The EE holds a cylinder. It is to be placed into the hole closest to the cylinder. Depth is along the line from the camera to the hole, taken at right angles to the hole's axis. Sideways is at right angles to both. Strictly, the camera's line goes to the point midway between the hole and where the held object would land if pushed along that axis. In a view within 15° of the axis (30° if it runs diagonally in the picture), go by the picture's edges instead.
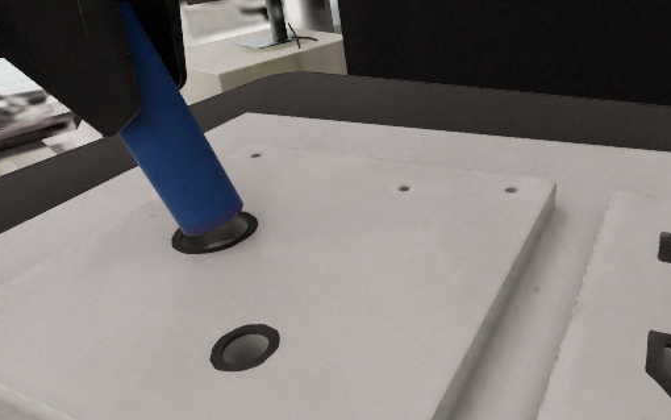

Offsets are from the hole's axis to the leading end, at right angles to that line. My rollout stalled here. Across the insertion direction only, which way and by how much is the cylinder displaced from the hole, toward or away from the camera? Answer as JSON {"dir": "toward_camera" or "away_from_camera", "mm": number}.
{"dir": "toward_camera", "mm": 3.8}

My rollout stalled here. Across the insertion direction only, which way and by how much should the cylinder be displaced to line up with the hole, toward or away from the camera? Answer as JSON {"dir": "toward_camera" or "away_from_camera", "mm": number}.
{"dir": "away_from_camera", "mm": 3.8}

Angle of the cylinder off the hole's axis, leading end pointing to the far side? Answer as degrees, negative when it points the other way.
-9

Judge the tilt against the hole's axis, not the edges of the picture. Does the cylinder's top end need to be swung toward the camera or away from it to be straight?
The top end needs to be swung toward the camera.

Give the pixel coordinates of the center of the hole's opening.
(214, 231)

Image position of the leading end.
(214, 219)

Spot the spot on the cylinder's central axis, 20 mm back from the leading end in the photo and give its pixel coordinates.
(170, 147)

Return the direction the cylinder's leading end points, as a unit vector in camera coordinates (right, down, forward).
[0.33, 0.81, 0.49]

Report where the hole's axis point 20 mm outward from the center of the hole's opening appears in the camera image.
(190, 160)

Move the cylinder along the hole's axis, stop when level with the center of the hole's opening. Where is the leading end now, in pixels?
(220, 236)
